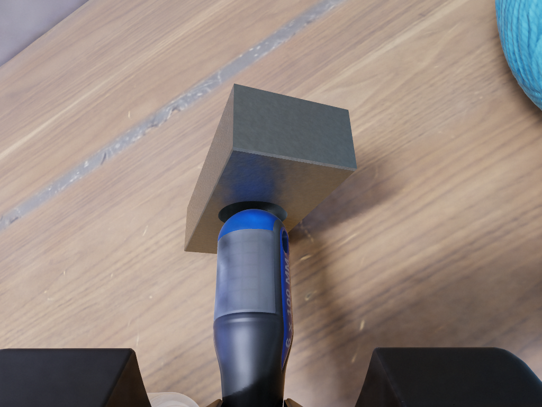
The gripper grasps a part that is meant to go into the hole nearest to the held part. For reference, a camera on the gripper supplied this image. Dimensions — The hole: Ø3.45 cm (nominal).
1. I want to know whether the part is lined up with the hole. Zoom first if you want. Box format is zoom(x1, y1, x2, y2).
zoom(80, 127, 360, 407)
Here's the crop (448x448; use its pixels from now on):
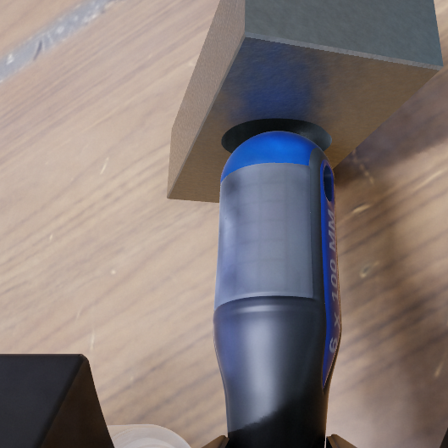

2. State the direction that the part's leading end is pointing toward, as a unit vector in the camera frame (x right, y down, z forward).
[-0.03, -0.86, 0.51]

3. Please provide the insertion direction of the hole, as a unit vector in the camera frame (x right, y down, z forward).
[-0.03, -0.90, 0.43]

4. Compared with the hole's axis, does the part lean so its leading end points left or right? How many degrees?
0°

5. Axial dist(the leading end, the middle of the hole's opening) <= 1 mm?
Yes

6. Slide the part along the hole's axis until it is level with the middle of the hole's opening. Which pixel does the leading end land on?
(277, 138)

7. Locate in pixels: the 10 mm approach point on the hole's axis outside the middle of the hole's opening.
(276, 172)

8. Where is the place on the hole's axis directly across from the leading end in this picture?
(276, 144)

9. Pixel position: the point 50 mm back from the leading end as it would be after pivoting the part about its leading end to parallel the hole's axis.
(279, 307)

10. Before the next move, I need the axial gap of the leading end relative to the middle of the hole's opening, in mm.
1 mm

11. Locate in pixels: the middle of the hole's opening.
(276, 142)

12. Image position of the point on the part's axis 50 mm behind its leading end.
(278, 303)

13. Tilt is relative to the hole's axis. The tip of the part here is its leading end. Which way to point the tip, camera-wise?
Toward the camera.

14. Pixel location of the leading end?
(277, 140)

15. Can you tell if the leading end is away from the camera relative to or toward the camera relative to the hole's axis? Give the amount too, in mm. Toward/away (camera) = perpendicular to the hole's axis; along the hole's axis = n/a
Toward, 3 mm

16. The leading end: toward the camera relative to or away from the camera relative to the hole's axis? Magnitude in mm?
Toward, 3 mm
